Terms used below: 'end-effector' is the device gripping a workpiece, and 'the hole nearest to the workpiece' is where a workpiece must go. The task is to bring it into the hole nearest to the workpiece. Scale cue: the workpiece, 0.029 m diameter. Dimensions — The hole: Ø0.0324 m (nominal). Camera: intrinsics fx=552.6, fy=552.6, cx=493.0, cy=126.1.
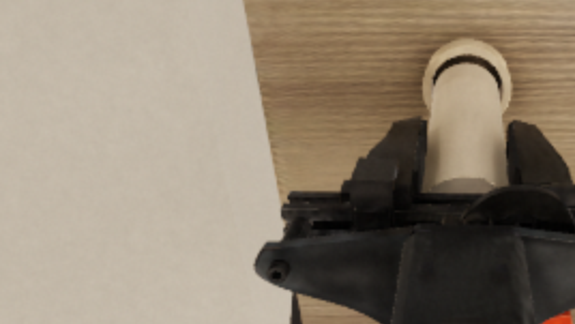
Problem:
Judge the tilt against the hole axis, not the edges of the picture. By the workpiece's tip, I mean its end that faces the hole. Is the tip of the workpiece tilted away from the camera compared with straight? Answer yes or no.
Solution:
no
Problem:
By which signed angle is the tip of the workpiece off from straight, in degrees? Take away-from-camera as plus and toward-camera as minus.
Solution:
-6.5°
